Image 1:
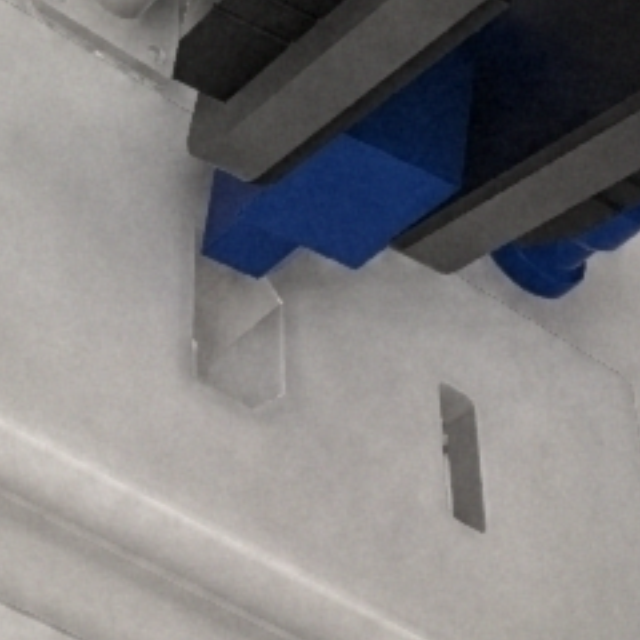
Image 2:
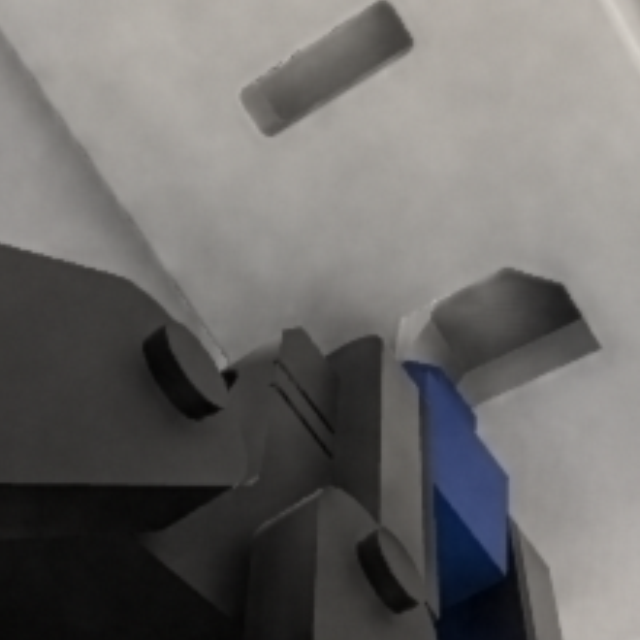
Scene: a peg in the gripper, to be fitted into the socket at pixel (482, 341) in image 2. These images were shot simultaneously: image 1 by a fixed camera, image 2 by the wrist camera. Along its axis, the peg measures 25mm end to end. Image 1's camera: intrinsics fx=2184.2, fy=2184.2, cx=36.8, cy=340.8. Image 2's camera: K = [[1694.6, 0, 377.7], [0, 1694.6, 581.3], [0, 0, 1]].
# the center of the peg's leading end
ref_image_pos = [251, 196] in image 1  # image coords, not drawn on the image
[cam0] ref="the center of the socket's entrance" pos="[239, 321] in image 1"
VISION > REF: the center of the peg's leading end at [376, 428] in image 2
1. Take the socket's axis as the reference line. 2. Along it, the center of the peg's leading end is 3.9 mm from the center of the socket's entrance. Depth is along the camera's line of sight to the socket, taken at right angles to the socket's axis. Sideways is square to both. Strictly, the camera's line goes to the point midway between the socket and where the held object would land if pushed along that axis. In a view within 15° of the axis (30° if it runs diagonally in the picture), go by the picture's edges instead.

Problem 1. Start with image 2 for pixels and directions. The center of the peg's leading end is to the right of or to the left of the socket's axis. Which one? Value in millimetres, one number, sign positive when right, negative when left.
-3
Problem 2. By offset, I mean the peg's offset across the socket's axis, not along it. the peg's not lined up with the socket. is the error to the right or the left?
to the left
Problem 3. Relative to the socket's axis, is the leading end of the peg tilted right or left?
Left
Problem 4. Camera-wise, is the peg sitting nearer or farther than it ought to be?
farther
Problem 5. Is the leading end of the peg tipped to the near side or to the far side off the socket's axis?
Far side
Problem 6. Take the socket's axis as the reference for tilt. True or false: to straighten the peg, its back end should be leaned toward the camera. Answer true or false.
false
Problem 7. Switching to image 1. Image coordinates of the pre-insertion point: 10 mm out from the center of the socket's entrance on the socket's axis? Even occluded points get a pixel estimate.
[314, 259]
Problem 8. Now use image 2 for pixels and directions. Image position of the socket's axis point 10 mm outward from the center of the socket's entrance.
[447, 393]
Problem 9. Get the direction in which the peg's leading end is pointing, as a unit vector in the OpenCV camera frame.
[0.08, -0.55, 0.83]
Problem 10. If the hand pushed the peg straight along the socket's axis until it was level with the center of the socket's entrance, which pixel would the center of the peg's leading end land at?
[390, 408]
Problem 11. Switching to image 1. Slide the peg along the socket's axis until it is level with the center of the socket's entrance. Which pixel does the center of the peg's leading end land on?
[224, 220]
